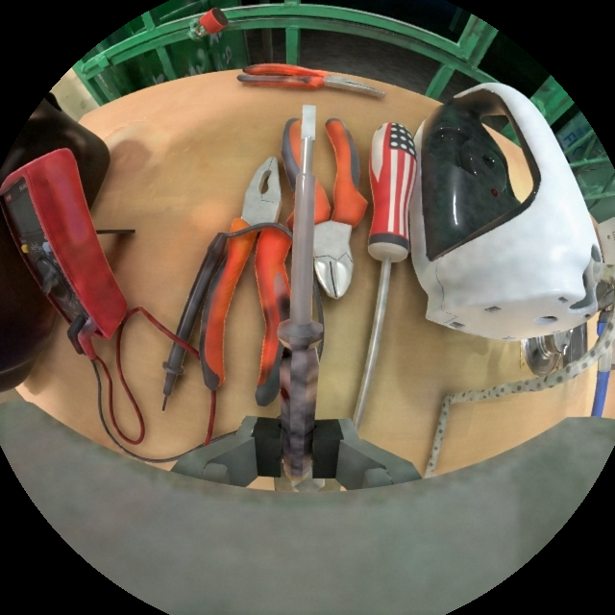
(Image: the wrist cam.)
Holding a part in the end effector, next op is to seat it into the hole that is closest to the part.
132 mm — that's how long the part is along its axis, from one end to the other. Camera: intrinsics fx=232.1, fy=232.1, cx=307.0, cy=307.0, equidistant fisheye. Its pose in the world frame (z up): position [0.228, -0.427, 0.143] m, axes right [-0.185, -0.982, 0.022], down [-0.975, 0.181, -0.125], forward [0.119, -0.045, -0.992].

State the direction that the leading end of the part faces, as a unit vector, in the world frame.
[-0.88, 0.20, -0.44]
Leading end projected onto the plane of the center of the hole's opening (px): (296,483)
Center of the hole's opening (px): (307,479)
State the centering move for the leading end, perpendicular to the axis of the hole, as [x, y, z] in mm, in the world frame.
[0.0, -5.4, -2.5]
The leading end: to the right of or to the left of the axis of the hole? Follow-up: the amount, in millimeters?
Left, 5.2 mm
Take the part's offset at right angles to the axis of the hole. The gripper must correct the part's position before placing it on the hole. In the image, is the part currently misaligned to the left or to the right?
To the left
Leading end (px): (296,473)
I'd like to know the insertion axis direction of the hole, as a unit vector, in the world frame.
[-0.89, 0.19, -0.42]
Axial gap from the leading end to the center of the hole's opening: 10.7 mm
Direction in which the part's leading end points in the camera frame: [-0.04, 0.95, 0.32]
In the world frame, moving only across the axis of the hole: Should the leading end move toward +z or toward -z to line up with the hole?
-z
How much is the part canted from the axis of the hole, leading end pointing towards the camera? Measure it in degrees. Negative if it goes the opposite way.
-1
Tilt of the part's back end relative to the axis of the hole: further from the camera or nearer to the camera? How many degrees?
Nearer, 1°
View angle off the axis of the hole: 30°
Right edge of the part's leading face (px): (308,473)
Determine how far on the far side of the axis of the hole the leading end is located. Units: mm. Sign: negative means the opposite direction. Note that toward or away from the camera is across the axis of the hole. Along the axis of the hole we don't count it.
-2.8
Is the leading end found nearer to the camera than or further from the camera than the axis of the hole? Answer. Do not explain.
Nearer
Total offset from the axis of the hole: 6.0 mm
